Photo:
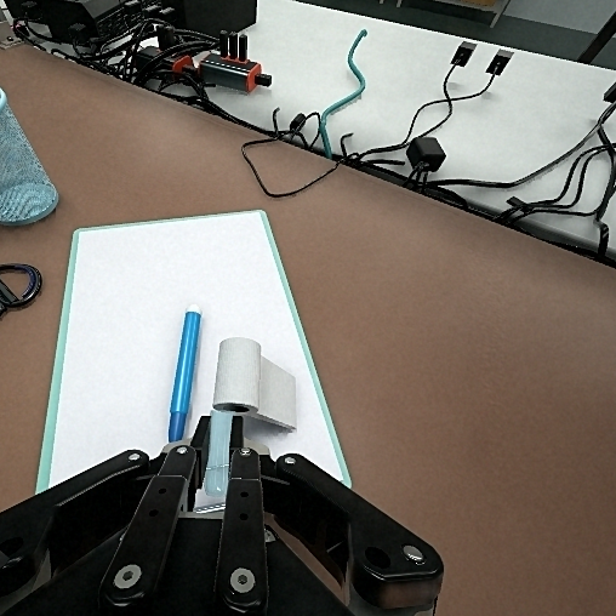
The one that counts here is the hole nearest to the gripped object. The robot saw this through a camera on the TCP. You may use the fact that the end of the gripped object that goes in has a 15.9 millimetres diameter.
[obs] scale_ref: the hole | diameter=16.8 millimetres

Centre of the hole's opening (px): (235,409)
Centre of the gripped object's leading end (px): (223,411)
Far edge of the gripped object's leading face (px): (223,412)
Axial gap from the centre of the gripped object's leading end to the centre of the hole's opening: 2 mm

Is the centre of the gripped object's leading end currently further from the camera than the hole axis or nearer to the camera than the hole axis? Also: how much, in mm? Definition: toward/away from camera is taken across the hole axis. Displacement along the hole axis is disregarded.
Unclear from this view: somewhere between 5 mm nearer and 8 mm further. I'd look again from closer, or from another side.

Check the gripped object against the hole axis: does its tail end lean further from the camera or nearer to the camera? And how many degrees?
Further, 8°

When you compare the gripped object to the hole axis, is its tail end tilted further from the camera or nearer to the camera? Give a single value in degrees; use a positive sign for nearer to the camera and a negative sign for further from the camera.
-8

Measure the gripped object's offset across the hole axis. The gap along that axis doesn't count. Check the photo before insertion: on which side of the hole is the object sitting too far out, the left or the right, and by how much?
The left, 7 mm

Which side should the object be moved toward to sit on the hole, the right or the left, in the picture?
right

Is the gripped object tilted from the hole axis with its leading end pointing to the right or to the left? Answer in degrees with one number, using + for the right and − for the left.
-2

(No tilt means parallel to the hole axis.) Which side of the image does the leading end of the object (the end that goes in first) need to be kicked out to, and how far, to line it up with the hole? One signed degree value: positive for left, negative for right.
-2°
